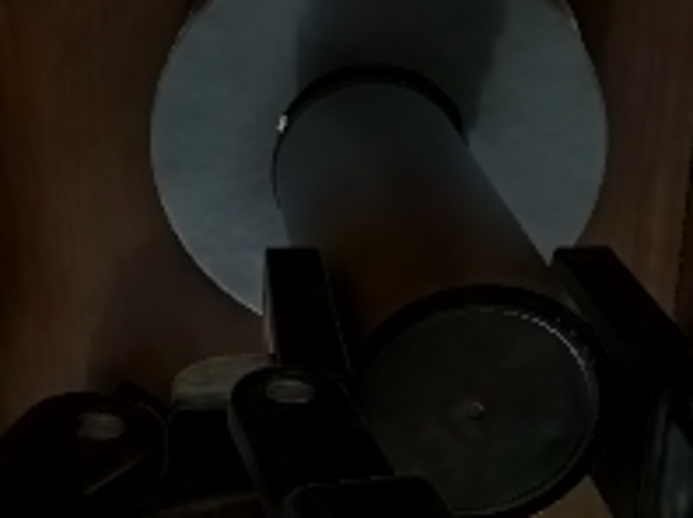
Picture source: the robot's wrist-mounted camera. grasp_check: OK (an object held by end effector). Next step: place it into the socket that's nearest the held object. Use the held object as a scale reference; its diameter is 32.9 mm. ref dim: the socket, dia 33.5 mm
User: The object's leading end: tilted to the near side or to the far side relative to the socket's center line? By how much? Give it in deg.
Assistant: far side, 4°

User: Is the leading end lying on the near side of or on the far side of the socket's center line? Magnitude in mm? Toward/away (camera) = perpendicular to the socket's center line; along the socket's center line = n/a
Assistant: far side, 0.2 mm

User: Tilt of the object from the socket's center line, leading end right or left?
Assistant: left

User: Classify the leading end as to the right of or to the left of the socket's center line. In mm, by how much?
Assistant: left, 0.7 mm

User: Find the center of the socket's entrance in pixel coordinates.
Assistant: [371, 153]

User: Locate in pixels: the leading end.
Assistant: [366, 168]

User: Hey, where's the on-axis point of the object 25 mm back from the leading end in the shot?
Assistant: [391, 224]

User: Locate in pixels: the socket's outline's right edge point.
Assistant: [469, 157]

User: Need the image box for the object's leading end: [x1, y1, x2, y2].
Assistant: [270, 76, 462, 255]

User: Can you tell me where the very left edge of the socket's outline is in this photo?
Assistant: [275, 150]

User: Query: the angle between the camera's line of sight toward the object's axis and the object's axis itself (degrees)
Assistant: 22°

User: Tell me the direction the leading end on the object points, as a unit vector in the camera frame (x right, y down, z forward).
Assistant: [0.00, -0.37, 0.93]

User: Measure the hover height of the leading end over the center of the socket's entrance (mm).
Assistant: 5.8 mm

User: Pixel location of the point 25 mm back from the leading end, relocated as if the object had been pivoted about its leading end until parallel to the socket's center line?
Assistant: [363, 235]

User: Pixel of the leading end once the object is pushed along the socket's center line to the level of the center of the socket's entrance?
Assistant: [367, 154]
